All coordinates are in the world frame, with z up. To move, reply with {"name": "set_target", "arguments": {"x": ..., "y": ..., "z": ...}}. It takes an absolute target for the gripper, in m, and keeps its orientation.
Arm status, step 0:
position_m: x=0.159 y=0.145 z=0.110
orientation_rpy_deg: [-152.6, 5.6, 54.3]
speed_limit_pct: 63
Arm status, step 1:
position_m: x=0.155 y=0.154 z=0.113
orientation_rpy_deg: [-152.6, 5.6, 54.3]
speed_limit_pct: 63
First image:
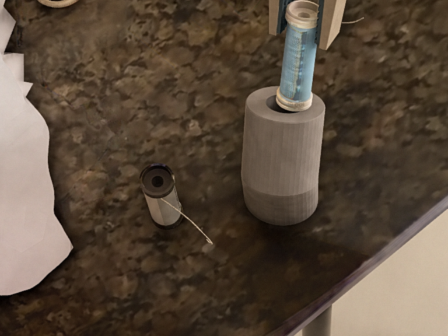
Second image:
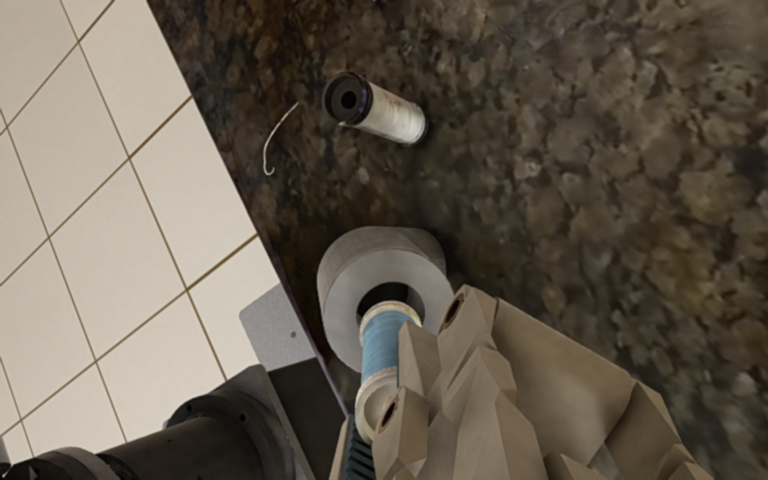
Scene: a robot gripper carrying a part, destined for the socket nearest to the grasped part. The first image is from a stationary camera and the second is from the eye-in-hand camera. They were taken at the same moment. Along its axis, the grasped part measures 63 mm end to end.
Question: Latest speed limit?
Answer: 63%
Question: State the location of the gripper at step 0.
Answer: x=0.159 y=0.145 z=0.110
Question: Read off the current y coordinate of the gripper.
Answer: 0.154 m
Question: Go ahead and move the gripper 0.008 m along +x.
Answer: {"name": "set_target", "arguments": {"x": 0.163, "y": 0.154, "z": 0.113}}
